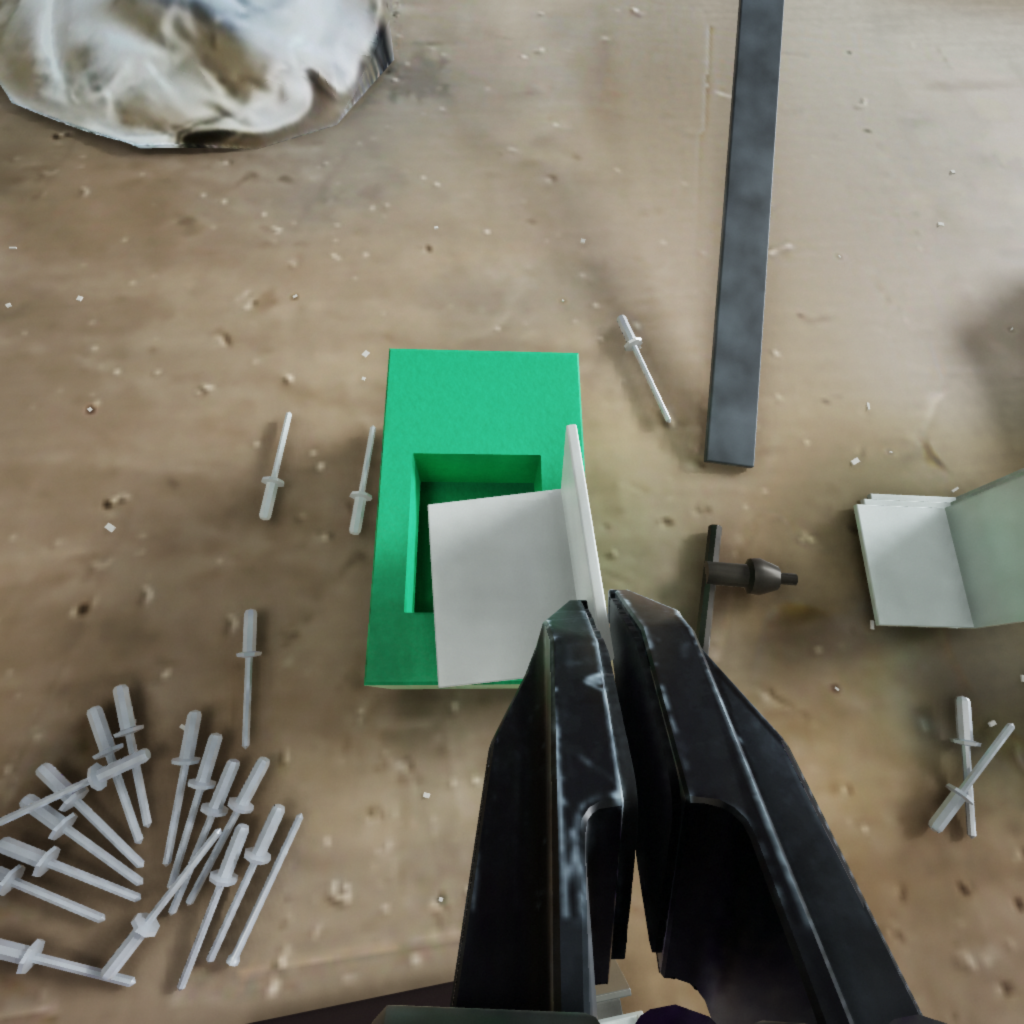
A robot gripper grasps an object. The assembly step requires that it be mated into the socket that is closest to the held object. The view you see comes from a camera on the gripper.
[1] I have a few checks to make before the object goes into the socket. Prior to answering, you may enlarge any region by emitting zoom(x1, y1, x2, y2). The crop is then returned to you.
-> zoom(150, 410, 690, 950)
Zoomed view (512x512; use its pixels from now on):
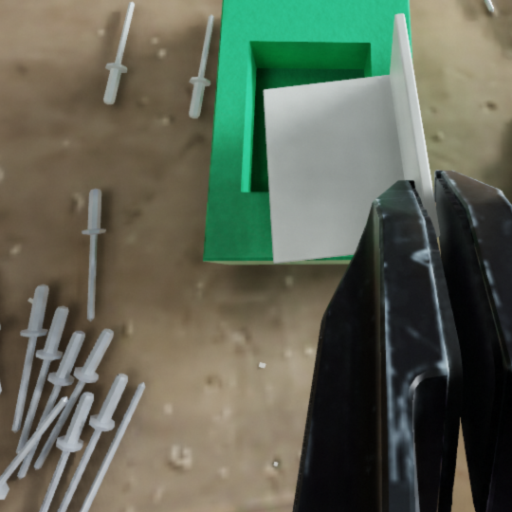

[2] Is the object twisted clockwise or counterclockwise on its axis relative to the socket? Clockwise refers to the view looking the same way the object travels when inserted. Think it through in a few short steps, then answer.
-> Across its leading end, its midline runs from (269, 173) to (408, 156)
Matched to the socket, that would run from (269, 166) to (409, 163)
So it's rolled about 6° counterclockwise
=> Counterclockwise

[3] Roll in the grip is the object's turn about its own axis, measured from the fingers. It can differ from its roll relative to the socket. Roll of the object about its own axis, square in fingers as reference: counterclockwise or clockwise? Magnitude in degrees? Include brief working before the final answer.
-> Across its leading end, its midline runs from (269, 173) to (408, 156)
Square in the fingers, that would run from (269, 164) to (409, 165)
So it's rolled about 7° counterclockwise
=> 7° counterclockwise

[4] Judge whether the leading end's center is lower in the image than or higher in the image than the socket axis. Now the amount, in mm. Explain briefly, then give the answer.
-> Leading end at (338, 165), socket at (309, 113)
Gap along the axis ≈ 12.0 mm
Pushed straight in, it lands at (336, 174)
Its miss has a component of 60.6 px toward the bottom of the picture
Scale that way ≈ 3.64 px/mm
Offset = 60.6 / 3.64 = 16.6 mm
=> 16.6 mm lower

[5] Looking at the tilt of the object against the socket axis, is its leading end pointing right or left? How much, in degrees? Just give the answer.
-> 6° right

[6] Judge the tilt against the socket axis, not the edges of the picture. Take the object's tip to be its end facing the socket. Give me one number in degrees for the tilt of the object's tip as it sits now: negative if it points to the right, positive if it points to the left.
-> -6°

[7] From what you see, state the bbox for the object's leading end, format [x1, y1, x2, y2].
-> [264, 76, 422, 263]

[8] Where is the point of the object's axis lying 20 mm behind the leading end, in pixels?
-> (332, 145)

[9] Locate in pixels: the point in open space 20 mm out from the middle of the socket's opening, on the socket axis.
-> (308, 88)

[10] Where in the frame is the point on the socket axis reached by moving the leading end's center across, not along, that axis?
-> (308, 99)

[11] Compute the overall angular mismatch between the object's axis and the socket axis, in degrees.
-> 6
